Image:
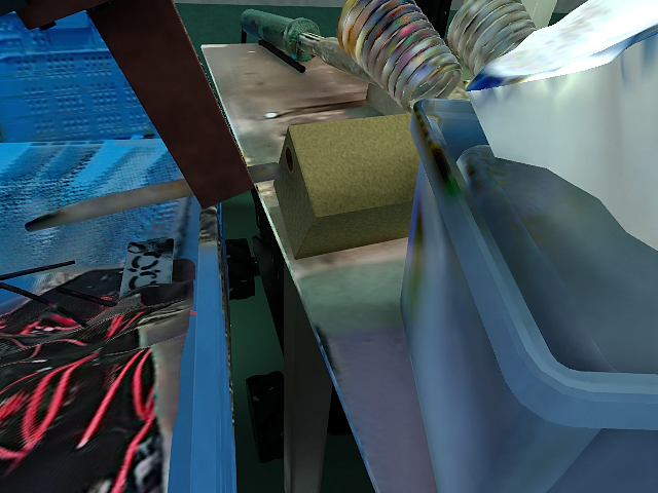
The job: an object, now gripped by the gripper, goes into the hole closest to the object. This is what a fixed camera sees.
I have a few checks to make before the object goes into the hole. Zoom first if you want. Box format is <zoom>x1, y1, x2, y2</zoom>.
<zoom>220, 120, 330, 230</zoom>
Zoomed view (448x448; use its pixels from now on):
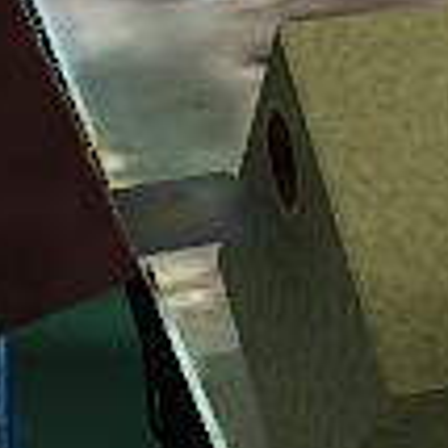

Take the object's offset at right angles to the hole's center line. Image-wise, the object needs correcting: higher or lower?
Higher

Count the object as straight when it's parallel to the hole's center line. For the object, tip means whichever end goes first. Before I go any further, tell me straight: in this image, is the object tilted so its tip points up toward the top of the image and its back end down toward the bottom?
Yes

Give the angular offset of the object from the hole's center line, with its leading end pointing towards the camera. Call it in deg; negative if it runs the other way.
3

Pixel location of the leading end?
(246, 201)

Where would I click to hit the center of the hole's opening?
(282, 159)

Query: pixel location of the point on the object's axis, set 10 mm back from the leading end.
(137, 224)

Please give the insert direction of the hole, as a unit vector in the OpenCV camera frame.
[0.93, -0.18, 0.32]

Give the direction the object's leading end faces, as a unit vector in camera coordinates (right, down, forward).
[0.94, -0.24, 0.25]

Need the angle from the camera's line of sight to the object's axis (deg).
79°

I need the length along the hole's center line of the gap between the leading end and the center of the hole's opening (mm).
3.4 mm

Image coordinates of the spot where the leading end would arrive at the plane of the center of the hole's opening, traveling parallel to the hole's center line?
(282, 196)
